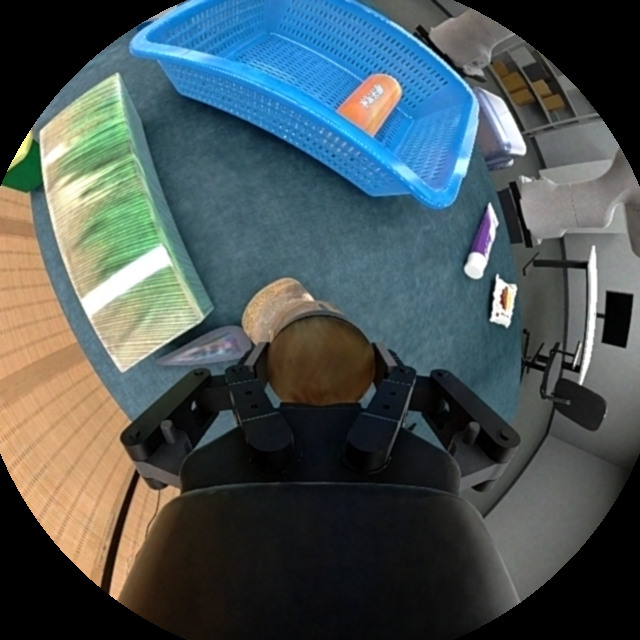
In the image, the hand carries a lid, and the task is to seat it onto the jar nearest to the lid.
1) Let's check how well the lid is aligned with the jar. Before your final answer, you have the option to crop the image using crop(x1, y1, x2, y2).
crop(210, 230, 390, 410)
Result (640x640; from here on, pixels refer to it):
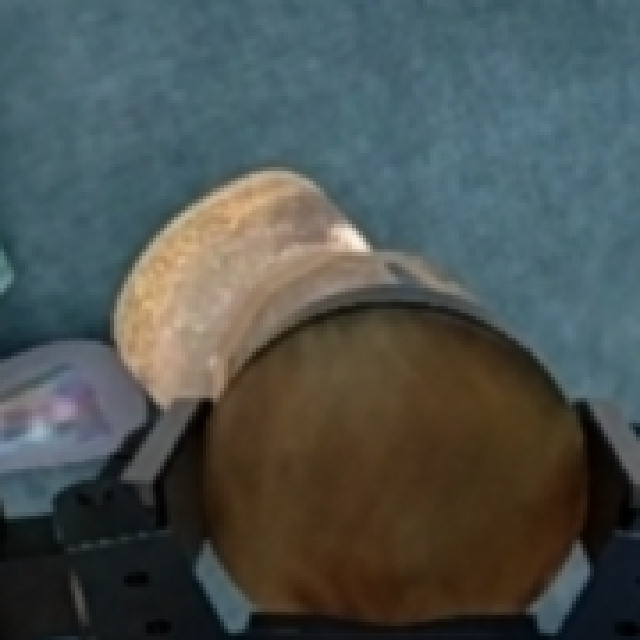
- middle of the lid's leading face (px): [393, 460]
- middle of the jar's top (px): [370, 402]
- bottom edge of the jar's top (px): [371, 540]
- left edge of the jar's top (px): [221, 414]
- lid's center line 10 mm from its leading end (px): [392, 482]
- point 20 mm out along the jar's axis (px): [407, 429]
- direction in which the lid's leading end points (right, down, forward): [0.01, -0.21, 0.98]
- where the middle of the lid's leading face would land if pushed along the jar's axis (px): [370, 440]
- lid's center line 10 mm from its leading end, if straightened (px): [413, 477]

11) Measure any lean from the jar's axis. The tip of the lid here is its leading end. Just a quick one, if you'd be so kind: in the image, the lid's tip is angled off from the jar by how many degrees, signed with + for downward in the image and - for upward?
-4°

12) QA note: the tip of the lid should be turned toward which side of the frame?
Left

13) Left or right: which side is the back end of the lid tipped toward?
Left

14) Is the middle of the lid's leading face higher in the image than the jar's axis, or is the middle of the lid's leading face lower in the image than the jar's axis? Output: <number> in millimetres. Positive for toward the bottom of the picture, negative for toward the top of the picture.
8
